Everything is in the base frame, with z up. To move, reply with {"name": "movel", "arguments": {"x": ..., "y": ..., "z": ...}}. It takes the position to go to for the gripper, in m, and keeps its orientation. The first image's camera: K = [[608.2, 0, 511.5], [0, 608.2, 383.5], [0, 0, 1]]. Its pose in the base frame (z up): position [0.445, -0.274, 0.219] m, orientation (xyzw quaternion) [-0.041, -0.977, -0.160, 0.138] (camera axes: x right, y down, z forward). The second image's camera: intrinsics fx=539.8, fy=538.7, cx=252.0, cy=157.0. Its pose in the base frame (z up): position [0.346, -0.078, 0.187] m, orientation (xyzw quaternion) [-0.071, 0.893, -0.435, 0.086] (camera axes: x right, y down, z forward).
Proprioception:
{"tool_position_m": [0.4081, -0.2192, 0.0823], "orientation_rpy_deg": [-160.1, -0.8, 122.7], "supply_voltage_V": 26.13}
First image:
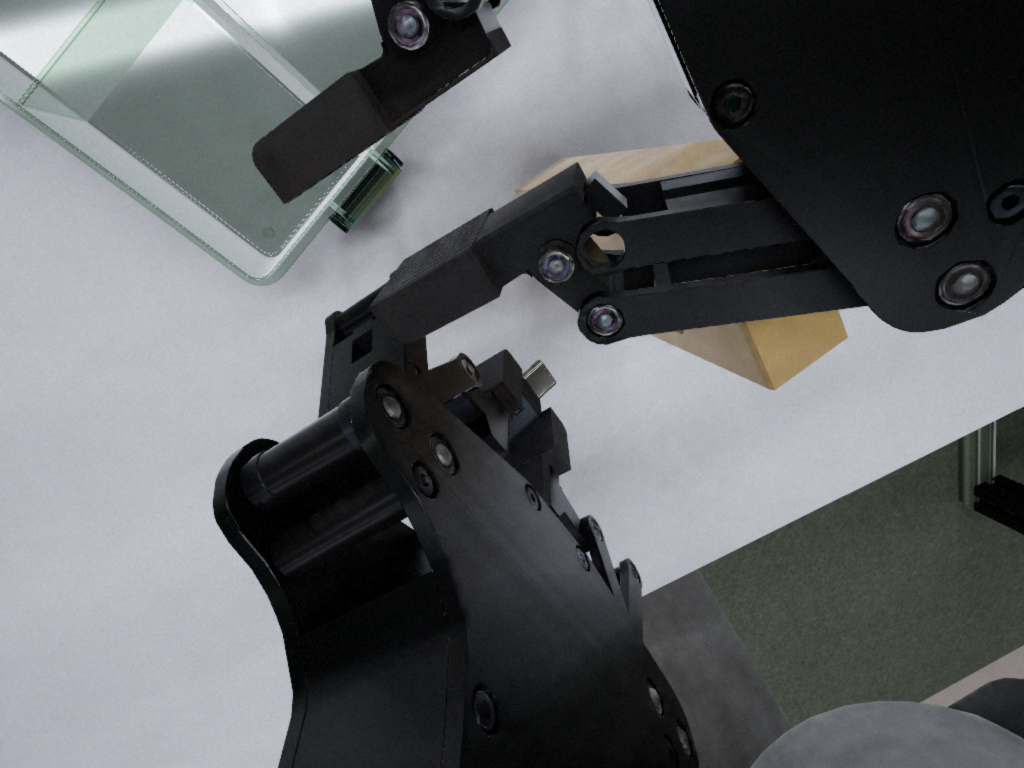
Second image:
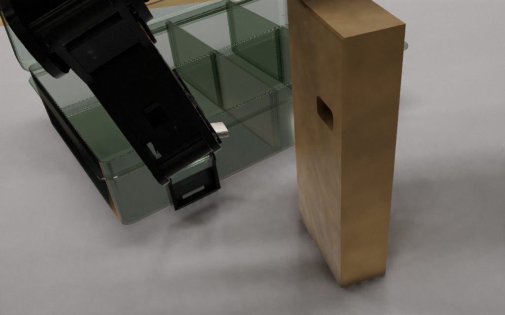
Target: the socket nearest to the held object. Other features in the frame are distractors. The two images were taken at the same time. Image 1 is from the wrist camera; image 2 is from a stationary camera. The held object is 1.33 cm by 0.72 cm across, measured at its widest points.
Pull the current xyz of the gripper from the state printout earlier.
[0.4081, -0.2192, 0.0823]
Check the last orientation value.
[-160.1, -0.8, 122.7]
